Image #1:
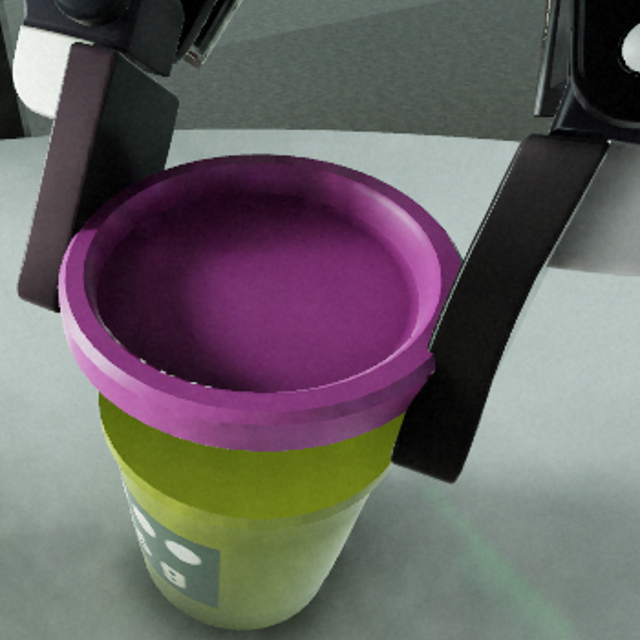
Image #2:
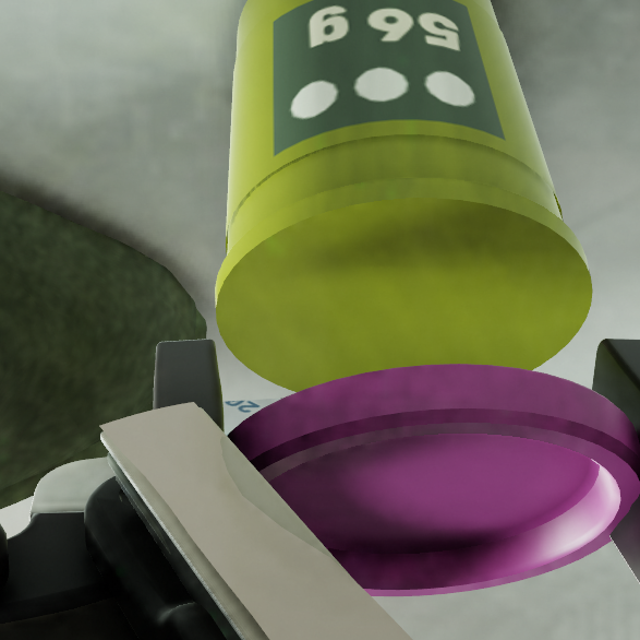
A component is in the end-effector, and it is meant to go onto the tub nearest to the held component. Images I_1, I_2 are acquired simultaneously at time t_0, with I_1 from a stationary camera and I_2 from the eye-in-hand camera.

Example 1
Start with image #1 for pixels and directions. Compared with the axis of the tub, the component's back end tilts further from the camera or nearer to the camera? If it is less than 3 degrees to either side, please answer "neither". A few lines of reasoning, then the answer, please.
If it were straight, the component would be seen about 49° from end-on
It's seen about 47° from end-on
Its back end leans 49 - 47 = 2° nearer to the camera, so its leading end points further from the camera
Final answer: neither

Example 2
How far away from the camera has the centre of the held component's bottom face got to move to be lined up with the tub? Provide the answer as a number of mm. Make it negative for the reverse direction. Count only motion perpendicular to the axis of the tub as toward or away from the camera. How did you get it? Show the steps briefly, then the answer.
Image #1: leading end at (249,295), tub at (247,384)
Image #2: leading end at (419,469), tub at (402,313)
Let g be the gap along the axis, d the offset away from image #1's camera, and s the offset to the right in image #1
s ≈ -0.1 mm
In image #1 it looks 11.8 mm out along the axis: 0.66 g + 0.75 d = 11.8
In image #2 it looks 18.4 mm out along the axis: 0.84 g - 0.53 d - 0.13 s = 18.4
Solving: g = 20.5 mm, d = -2.3 mm
Final answer: 2.3

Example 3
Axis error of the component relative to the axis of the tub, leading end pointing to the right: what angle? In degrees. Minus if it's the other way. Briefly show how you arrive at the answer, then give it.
Leading end at (249,295)
10 mm back along its center line: (253,235)
If it were straight, that would be at (251,234)
The difference has a component of 1.4 px to the right
At about 8.36 px/mm, that's 1.4 / 8.36 = 0.2 mm
Its back end leans asin(0.2 / 10) = 1° that way, so its leading end points to the left
Final answer: -1
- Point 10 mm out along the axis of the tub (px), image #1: (249,339)
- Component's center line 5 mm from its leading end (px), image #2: (424,509)
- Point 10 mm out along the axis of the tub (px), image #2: (408,383)
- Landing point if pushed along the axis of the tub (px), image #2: (406,322)
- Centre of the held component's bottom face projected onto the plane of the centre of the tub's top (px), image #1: (246,395)
